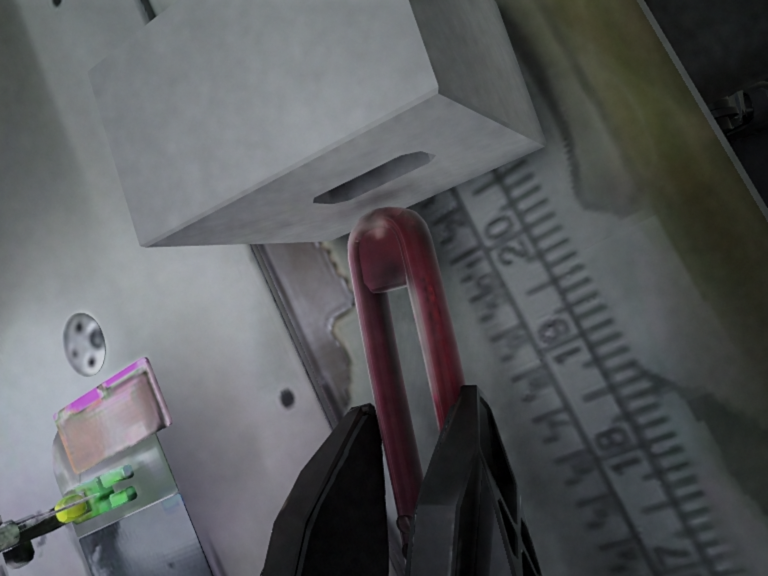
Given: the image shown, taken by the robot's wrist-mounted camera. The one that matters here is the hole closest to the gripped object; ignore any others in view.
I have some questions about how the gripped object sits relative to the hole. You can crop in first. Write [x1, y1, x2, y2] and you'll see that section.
[130, 50, 560, 480]
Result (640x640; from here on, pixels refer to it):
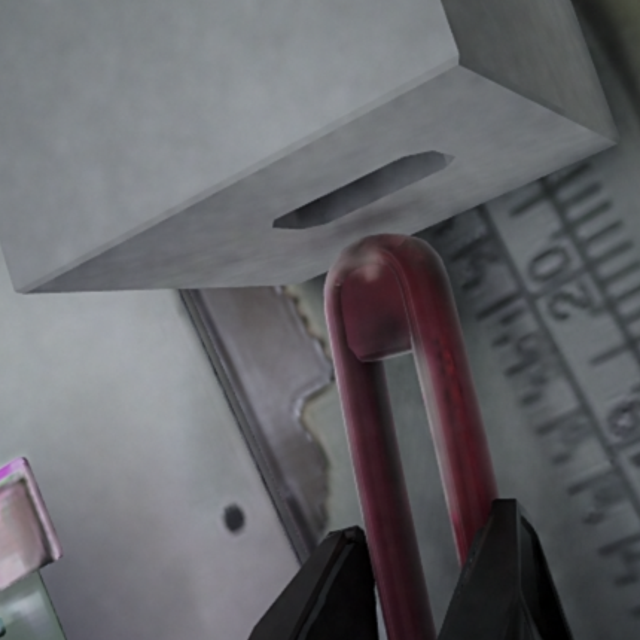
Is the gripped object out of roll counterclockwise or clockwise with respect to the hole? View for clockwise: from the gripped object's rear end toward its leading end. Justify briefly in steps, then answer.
Across its leading end, its midline runs from (343, 248) to (406, 226)
Matched to the hole, that would run from (340, 248) to (409, 226)
So it's rolled about 8° counterclockwise
=> counterclockwise
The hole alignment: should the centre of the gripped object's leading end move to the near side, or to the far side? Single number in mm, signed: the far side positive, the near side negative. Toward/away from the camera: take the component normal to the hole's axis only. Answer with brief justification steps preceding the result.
Leading end at (374, 237), hole at (361, 193)
Gap along the axis ≈ 2.5 mm
Pushed straight in, it lands at (368, 221)
Its miss has a component of 28.7 px to the far side
Scale that way ≈ 1.75 px/mm
Offset = 28.7 / 1.75 = 16.4 mm
=> -16.4
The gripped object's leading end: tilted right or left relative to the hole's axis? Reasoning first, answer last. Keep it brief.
Leading end at (374, 237)
50 mm back along its center line: (444, 595)
If it were straight, that would be at (489, 584)
The difference has a component of 46.3 px left
At about 7.38 px/mm, that's 46.3 / 7.38 = 6.3 mm
Its rear end leans asin(6.3 / 50) = 7° that way, so its leading end points right
=> right
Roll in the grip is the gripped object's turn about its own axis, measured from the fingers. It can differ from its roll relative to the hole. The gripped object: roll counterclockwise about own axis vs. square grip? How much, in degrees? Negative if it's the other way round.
+6
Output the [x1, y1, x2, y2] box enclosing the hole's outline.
[272, 151, 455, 229]
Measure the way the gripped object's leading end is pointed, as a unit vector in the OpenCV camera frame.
[-0.19, -0.98, 0.07]
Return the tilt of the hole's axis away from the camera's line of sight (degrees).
76
